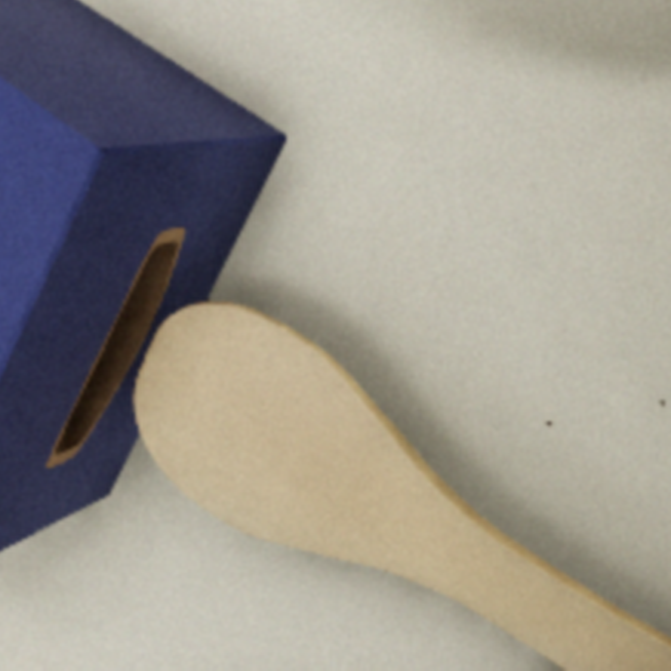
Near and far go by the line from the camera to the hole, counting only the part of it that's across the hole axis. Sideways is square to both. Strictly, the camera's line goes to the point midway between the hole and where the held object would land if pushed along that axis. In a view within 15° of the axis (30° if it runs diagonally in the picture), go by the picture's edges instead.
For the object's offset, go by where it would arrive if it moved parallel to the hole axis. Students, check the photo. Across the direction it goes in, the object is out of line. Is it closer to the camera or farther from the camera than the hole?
Farther

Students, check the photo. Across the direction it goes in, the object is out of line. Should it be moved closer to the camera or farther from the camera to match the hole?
Closer

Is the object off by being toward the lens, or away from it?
Away from the lens, 4 mm.

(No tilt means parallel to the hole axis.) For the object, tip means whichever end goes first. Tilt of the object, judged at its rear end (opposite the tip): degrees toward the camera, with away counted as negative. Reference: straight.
-3°

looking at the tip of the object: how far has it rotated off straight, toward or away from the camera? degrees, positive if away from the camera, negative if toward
-3°

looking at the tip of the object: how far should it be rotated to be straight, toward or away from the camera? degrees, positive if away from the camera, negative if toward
+3°

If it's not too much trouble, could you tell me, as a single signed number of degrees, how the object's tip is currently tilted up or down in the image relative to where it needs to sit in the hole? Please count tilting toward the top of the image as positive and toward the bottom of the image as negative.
-5°

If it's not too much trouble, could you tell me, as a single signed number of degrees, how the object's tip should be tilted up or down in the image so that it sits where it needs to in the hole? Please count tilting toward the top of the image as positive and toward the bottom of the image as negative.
+5°

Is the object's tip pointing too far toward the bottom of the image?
Yes

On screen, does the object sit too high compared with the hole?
Yes

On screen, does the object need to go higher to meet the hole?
No

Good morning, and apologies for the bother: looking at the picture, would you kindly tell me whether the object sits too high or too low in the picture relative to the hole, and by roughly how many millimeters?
Too high, by 2 mm
